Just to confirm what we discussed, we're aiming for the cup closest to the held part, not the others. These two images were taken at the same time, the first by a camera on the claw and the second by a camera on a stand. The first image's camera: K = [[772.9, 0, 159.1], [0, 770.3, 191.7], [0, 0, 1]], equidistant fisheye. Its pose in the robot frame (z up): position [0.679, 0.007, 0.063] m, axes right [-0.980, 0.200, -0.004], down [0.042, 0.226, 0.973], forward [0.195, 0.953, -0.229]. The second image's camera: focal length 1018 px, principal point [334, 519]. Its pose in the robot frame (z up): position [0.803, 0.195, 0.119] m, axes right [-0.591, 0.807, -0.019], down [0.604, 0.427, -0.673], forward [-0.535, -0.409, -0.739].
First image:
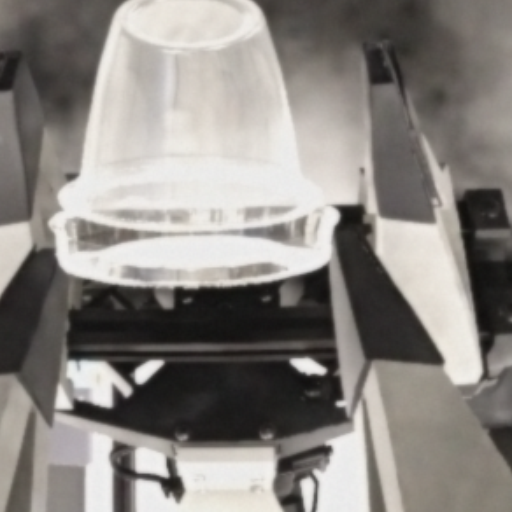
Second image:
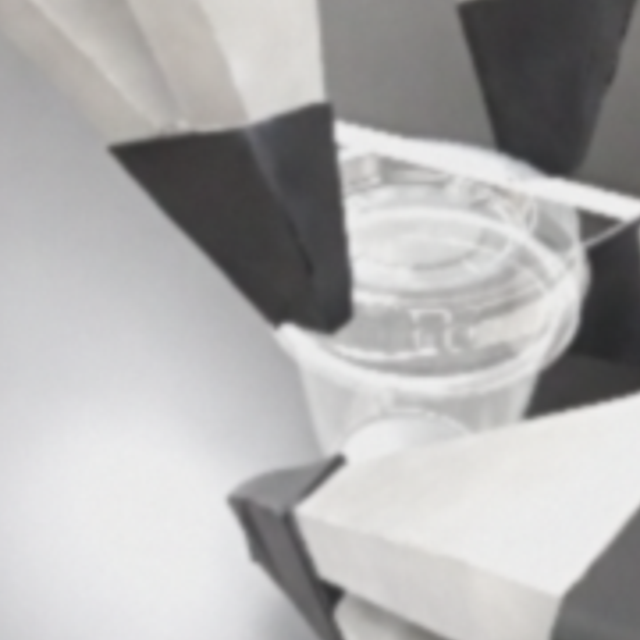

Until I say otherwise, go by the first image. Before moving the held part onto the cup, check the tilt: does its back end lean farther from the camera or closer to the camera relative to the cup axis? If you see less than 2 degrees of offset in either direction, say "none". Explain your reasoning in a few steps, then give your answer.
If it were straight, the held part would be seen about 79° from end-on
It's seen about 79° from end-on
Its back end leans 79 - 79 = 0°
Final answer: none
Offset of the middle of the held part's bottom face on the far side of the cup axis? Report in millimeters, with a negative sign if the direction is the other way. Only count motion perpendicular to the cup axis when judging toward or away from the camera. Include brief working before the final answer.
The first image: leading end at [194, 225], cup at [190, 208]
The second image: leading end at [413, 259], cup at [421, 288]
Let g be the gap along the axis, d the offset away from the first image's camera, and s the offset to the right in the first image
s ≈ 0.6 mm
In the first image it looks 2.8 mm out along the axis: 0.98 g + 0.21 d = 2.8
In the second image it looks -1.3 mm across the axis (right is positive): 0.76 d + 0.65 s = -1.3
Solving: g = 3.3 mm, d = -2.2 mm
Final answer: -2.2
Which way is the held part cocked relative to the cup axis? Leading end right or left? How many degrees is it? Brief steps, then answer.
Leading end at [194, 225]
10 mm back along its center line: [195, 285]
If it were straight, that would be at [194, 285]
The difference has a component of 1.3 px right
At about 6.17 px/mm, that's 1.3 / 6.17 = 0.2 mm
Its back end leans asin(0.2 / 10) = 1° that way, so its leading end points left
Final answer: 1 degree left
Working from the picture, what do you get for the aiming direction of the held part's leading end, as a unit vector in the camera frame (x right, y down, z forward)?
[-0.02, -0.97, 0.24]
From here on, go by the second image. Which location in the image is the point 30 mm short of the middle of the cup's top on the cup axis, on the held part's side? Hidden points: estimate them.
[433, 75]
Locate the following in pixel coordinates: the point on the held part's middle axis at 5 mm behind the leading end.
[415, 227]
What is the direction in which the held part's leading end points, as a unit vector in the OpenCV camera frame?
[0.01, 0.69, 0.72]
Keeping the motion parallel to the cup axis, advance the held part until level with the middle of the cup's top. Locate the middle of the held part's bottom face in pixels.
[412, 279]
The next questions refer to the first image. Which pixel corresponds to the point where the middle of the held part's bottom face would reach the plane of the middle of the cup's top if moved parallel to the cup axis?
[194, 205]
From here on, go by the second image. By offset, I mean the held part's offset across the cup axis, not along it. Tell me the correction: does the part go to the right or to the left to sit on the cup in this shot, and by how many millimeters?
To the right, 1.3 millimeters
